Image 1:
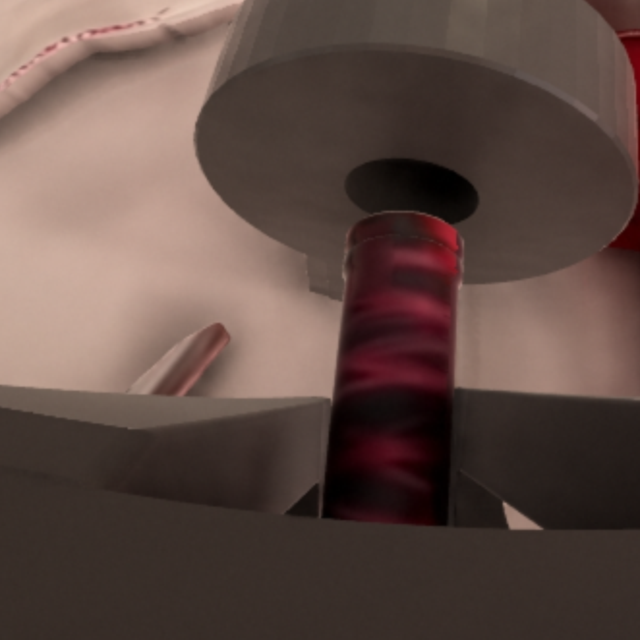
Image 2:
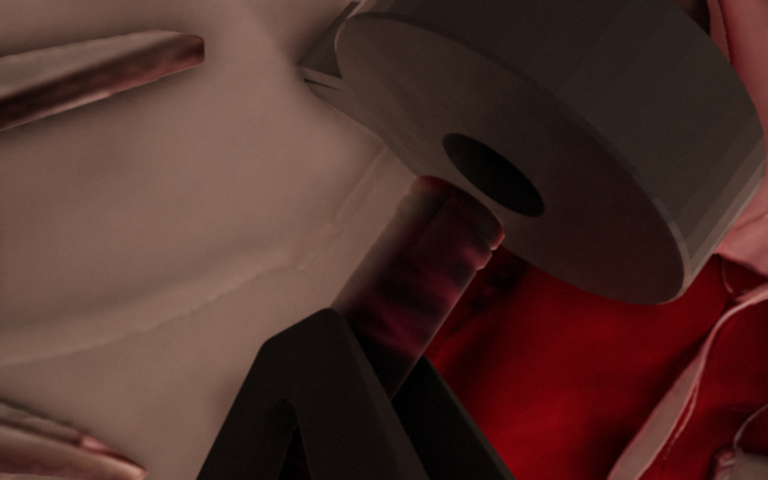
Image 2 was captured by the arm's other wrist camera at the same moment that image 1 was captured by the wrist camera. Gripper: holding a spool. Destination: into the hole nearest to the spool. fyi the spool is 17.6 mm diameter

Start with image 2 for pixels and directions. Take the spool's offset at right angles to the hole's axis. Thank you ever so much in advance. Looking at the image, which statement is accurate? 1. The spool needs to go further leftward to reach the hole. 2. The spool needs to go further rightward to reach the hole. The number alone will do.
2
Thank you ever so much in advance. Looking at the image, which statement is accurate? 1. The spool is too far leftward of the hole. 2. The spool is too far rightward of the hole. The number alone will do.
1
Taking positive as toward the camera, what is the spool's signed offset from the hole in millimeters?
-1.2 mm
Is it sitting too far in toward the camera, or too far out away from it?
Too far out away from it
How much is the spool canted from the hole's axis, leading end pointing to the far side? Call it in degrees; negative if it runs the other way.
-0.7
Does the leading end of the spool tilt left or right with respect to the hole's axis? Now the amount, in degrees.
4.5 degrees left
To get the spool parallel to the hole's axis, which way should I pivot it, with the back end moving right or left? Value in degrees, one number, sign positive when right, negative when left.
-4.5
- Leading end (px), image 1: (405, 237)
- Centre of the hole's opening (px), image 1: (411, 195)
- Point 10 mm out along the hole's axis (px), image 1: (402, 254)
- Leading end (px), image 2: (462, 203)
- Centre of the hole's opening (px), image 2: (492, 176)
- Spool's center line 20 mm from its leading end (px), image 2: (394, 302)
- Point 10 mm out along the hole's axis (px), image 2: (455, 222)
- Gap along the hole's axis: 6.4 mm
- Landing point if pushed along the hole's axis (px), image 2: (485, 174)
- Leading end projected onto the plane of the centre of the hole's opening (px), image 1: (411, 200)
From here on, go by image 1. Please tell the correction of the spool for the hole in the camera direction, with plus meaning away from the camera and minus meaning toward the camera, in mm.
-1.6 mm
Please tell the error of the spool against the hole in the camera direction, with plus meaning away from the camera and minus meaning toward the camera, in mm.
+1.6 mm
